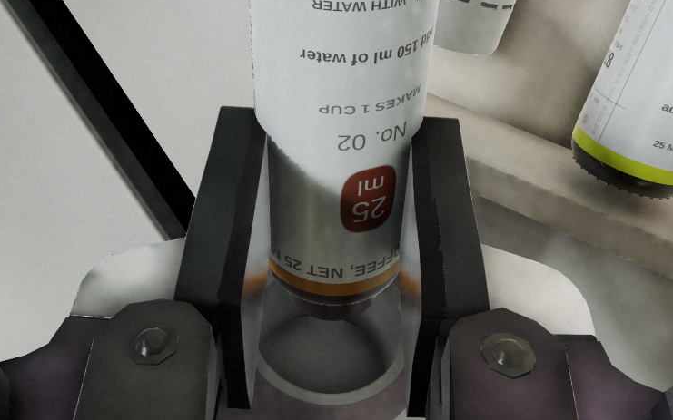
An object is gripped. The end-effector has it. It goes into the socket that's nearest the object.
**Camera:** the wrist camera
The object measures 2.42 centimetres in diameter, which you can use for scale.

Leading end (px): [332, 286]
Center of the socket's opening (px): [328, 323]
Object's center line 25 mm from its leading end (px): [336, 177]
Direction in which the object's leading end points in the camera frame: [-0.02, 0.75, 0.66]

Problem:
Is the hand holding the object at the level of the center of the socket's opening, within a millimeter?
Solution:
No
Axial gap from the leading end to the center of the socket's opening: 10.4 mm
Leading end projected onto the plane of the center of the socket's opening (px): [327, 315]
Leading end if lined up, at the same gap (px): [333, 294]
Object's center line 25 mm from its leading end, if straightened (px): [346, 196]

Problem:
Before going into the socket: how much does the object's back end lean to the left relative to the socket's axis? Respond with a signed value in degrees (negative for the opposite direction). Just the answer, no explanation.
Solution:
5

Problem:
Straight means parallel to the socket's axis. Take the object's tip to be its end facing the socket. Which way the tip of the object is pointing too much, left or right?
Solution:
It points too much to the right.

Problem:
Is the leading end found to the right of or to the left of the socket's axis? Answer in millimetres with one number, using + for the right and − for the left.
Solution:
-0.4

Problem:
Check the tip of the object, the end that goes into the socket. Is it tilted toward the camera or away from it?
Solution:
Toward the camera

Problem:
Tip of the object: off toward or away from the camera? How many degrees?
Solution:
Toward, 9°

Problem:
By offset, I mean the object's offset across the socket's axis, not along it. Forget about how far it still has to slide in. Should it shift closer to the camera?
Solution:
Yes

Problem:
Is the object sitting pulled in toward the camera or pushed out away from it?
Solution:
Pushed out away from the camera, 1.6 mm.
